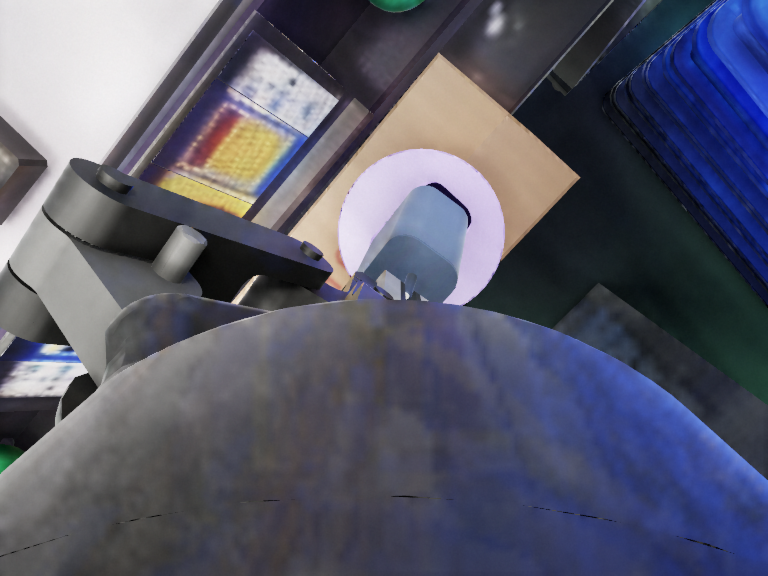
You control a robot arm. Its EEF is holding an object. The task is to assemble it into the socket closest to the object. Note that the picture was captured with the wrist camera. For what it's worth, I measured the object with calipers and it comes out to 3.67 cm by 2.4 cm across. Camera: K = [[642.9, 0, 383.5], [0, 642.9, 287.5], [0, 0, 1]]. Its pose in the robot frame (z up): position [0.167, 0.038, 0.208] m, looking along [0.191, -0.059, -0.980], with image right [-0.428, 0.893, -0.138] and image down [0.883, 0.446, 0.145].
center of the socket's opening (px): (419, 234)
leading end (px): (418, 234)
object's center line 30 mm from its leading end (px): (405, 269)
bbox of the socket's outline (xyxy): [369, 182, 471, 285]
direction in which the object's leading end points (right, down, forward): [0.18, -0.45, 0.88]

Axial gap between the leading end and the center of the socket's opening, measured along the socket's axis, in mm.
Unclear when looking along the axis: probably 0 to 11 mm. A look from the side would settle it.
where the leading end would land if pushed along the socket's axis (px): (420, 233)

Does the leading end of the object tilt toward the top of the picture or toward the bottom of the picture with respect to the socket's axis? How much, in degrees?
up, 18°

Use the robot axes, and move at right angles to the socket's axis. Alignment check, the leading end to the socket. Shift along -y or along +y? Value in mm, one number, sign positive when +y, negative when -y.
0.0

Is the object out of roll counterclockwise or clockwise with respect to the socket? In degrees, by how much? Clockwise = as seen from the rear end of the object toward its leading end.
counterclockwise, 4°

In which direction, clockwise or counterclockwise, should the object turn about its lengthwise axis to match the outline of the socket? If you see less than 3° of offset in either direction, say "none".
clockwise

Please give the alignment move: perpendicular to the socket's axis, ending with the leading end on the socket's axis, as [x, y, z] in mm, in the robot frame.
[0.4, 0.0, 0.0]

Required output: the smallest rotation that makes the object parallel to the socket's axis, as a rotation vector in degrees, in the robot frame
[5, -18, 0]

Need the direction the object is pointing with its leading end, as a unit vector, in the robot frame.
[-0.30, -0.09, -0.95]
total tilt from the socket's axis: 19°
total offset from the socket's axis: 0.4 mm
